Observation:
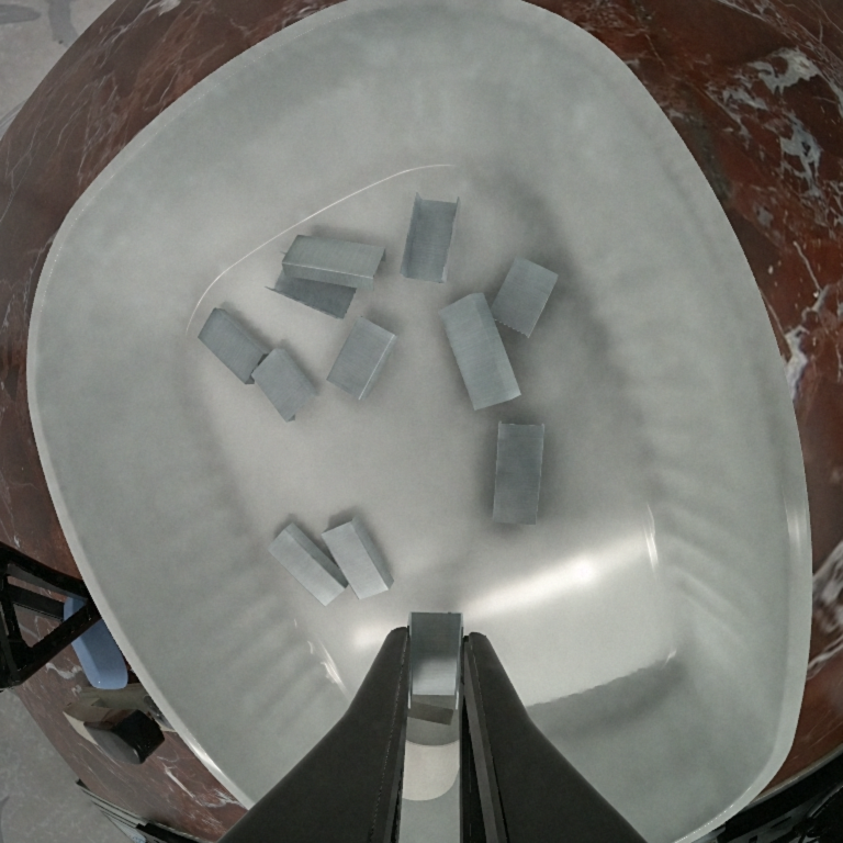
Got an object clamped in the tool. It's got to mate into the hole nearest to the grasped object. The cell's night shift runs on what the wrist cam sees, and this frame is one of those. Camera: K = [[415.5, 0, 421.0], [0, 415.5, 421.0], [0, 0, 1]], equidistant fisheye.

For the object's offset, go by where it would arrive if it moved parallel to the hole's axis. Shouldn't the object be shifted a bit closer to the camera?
No
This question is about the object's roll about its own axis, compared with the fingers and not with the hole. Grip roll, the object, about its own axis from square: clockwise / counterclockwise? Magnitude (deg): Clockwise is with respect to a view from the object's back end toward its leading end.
Clockwise, 1°
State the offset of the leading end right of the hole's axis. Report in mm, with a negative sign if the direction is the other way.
0.5
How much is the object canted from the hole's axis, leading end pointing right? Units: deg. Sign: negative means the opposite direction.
6
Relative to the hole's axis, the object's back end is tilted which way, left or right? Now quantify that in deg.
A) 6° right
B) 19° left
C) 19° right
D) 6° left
D
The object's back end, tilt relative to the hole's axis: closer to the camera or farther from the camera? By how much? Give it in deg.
Closer, 1°
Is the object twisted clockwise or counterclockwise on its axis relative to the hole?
Counterclockwise
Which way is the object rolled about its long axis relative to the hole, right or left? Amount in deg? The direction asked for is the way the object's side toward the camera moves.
Right, 9°
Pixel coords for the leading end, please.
(433, 701)
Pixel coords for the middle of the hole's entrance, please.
(429, 712)
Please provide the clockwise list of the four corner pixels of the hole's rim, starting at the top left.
(408, 700), (454, 709), (450, 725), (403, 715)
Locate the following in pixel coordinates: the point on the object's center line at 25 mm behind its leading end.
(435, 633)
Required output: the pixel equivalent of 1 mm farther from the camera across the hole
2.4
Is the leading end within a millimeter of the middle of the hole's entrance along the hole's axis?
No
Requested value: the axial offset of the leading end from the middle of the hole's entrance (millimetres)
7.5 mm
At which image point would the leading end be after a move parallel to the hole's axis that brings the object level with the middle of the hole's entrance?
(429, 718)
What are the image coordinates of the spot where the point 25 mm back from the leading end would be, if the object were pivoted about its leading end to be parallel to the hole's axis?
(446, 633)
